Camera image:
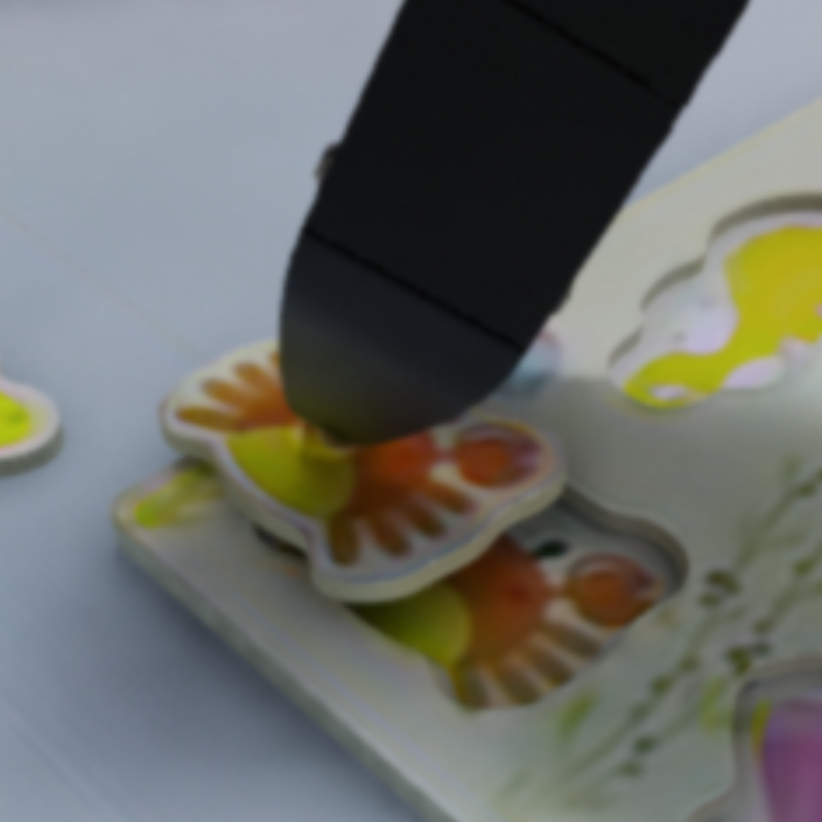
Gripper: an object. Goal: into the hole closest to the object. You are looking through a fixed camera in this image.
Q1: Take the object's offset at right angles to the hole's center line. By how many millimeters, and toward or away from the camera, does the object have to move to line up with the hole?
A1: 17.9 mm toward the camera.
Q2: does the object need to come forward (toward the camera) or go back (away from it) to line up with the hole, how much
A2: forward, 17.9 mm
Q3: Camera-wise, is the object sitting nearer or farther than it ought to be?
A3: farther
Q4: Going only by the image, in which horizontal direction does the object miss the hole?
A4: Leftward
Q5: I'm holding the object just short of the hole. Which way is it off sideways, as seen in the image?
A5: Left.
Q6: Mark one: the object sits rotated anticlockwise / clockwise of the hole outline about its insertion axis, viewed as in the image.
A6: clockwise
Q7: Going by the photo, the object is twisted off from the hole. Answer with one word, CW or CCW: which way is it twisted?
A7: CW
